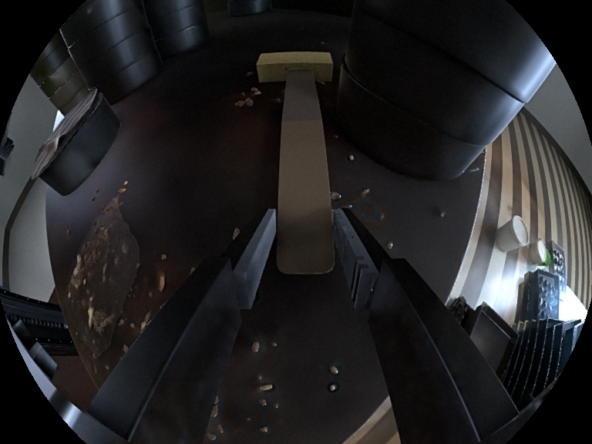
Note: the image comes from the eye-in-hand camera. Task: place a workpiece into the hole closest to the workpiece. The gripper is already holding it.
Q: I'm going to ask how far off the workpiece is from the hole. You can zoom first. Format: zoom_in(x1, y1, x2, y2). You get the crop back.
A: zoom_in(250, 40, 350, 140)
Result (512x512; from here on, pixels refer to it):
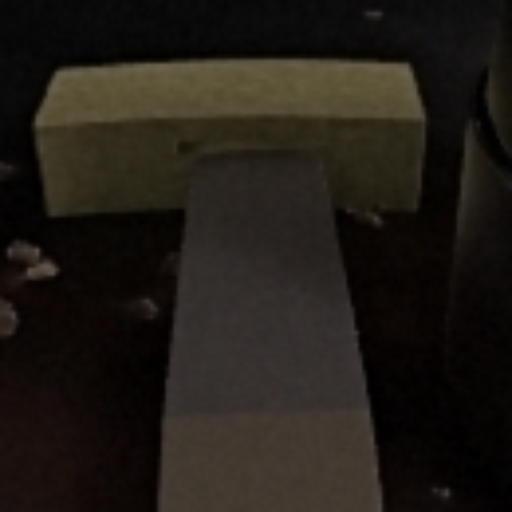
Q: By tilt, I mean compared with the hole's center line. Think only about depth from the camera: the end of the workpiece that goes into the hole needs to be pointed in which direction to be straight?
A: Toward the camera
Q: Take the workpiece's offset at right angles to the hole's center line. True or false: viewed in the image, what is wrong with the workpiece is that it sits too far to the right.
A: True
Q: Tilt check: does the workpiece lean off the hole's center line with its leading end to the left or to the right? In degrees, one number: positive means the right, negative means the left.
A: -0.9
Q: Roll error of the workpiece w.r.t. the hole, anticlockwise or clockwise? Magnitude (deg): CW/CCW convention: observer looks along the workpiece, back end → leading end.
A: 1.8° anticlockwise
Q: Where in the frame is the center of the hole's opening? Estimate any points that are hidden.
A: [242, 145]
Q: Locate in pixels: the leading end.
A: [256, 151]
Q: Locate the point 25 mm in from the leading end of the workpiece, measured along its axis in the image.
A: [257, 190]
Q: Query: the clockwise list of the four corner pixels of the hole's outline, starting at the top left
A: [174, 141], [309, 139], [309, 151], [175, 153]
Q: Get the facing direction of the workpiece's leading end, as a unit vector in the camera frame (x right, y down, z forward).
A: [0.00, -0.88, 0.48]
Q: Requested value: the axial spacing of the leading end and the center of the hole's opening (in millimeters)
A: 2.4
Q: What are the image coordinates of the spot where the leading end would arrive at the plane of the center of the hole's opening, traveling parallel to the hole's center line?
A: [256, 147]
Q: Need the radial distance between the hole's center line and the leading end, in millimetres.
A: 3.2
